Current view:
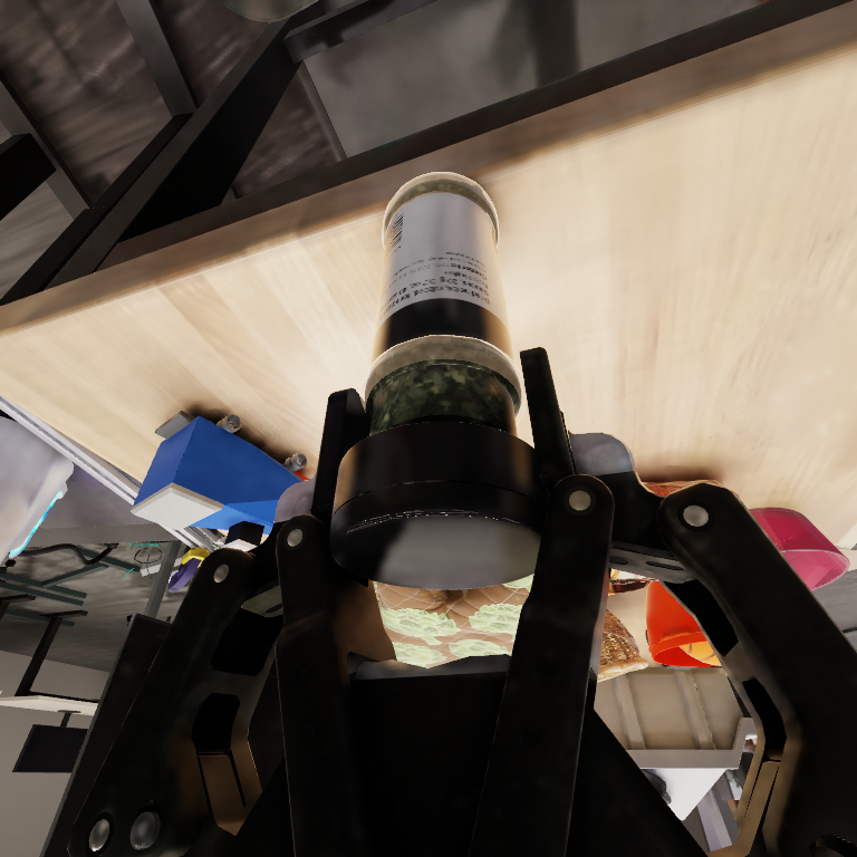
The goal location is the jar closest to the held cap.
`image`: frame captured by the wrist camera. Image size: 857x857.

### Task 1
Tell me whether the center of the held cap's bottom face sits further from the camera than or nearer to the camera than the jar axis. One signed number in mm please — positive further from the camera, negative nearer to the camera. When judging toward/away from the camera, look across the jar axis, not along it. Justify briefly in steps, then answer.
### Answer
Leading end at (442, 480), jar at (443, 462)
Gap along the axis ≈ 10.7 mm
Pushed straight on, it lands at (441, 444)
Its miss has a component of 18.2 px nearer to the camera
Scale that way ≈ 2.13 px/mm
Offset = 18.2 / 2.13 = 8.5 mm
Answer: -8.5
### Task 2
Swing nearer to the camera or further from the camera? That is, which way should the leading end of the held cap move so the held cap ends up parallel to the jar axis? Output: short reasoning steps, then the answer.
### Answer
If it were straight, the held cap would be seen about 59° from end-on
It's seen about 62° from end-on
Its back end leans 62 - 59 = 3° further from the camera, so its leading end points nearer to the camera
Answer: further
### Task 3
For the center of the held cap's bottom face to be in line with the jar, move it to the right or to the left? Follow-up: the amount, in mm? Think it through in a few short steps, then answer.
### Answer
Leading end at (442, 480), jar at (443, 462)
Gap along the axis ≈ 10.7 mm
Pushed straight on, it lands at (441, 444)
Its miss has a component of 1.7 px to the left
Scale that way ≈ 3.77 px/mm
Offset = 1.7 / 3.77 = 0.5 mm
Answer: right, 0.5 mm
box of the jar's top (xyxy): [368, 415, 520, 499]
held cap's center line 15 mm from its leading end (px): (442, 539)
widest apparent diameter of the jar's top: 152 px
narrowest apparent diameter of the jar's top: 83 px
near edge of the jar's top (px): (443, 414)
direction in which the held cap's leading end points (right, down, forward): [0.01, -0.82, 0.57]
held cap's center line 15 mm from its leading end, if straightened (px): (442, 538)
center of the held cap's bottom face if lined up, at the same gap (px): (444, 497)
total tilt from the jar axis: 3°
